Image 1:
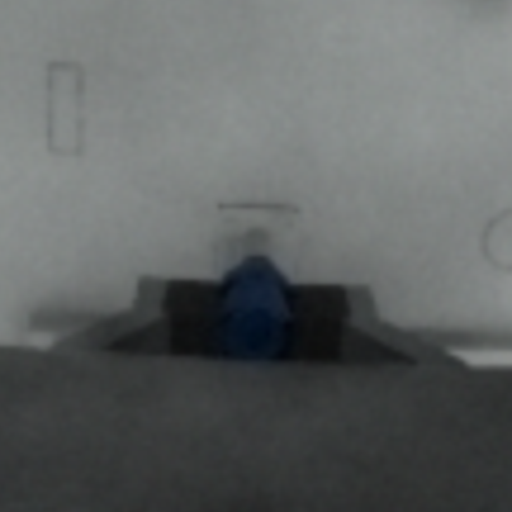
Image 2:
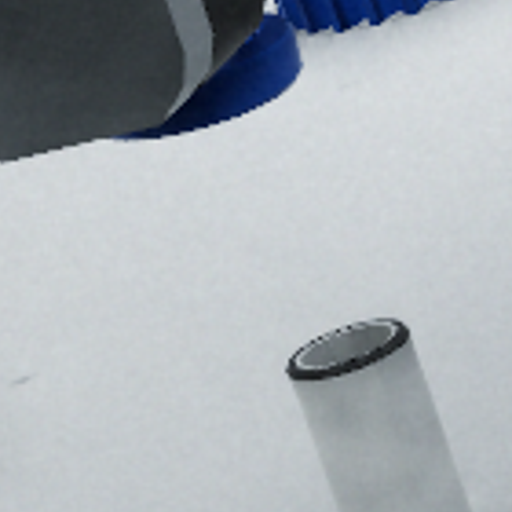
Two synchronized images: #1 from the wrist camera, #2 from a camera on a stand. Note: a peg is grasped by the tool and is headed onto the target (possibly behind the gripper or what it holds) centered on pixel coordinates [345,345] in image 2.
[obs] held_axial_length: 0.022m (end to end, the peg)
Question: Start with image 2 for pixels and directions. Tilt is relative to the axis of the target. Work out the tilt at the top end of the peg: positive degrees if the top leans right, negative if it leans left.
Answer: +4°
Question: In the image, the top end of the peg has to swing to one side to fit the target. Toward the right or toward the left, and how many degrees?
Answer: Toward the left, 4°
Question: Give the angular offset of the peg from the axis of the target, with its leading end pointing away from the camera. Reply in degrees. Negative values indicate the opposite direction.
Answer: 1
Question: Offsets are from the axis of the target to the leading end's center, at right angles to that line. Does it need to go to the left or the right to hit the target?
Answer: right
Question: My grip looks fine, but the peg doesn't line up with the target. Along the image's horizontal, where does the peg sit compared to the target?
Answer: To the left of it.
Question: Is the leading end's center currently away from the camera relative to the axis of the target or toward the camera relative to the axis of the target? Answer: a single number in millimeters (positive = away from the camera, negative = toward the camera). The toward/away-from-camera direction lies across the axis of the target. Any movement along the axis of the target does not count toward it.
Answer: 1.1
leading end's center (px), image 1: (253,296)
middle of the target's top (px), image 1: (257,275)
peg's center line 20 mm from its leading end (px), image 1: (254,354)
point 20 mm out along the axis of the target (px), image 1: (257,319)
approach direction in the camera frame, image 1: [-0.02, -0.28, 0.96]
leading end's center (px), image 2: (194,100)
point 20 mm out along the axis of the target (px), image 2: (244,60)
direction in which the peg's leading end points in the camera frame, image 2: [0.24, 0.93, 0.28]
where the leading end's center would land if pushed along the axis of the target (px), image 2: (288,360)
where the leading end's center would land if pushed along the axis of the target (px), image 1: (253,257)
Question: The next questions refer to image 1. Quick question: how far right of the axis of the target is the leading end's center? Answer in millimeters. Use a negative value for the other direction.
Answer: -0.6
